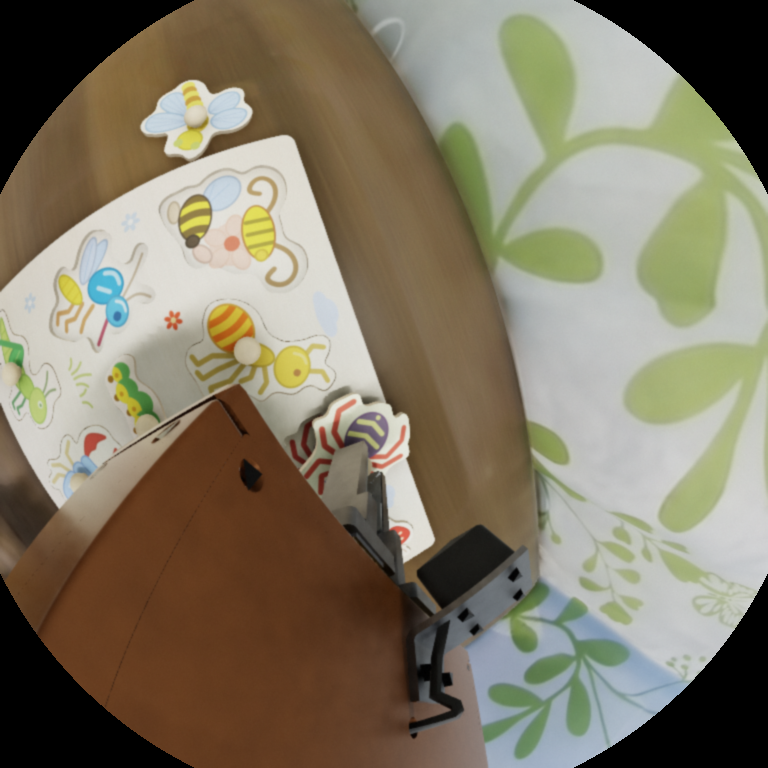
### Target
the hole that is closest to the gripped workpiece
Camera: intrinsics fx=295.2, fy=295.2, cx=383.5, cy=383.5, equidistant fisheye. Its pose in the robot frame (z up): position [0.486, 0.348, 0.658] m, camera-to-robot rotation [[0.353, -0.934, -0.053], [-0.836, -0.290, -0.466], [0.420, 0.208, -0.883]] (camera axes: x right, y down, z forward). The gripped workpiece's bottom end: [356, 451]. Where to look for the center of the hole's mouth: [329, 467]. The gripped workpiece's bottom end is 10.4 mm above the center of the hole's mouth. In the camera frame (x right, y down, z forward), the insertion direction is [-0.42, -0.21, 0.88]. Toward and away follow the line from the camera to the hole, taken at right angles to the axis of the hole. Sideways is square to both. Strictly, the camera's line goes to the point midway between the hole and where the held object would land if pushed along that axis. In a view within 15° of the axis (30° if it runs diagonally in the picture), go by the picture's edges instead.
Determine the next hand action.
Shift the gripped workpiece 17.6 mm to the left and 4.7 mm further from the camera. Then slide it straight in.

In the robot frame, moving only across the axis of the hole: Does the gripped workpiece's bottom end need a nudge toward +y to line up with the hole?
yes

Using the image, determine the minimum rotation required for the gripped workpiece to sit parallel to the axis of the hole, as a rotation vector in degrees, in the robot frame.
[-1, -1, 0]

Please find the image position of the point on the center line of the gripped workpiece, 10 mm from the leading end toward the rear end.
[363, 459]

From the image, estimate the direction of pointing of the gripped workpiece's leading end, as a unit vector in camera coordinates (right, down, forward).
[-0.43, -0.20, 0.88]

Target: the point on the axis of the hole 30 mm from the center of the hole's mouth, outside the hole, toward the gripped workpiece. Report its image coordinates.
[345, 495]

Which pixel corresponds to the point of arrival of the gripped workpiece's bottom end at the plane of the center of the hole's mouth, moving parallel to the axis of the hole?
[350, 443]
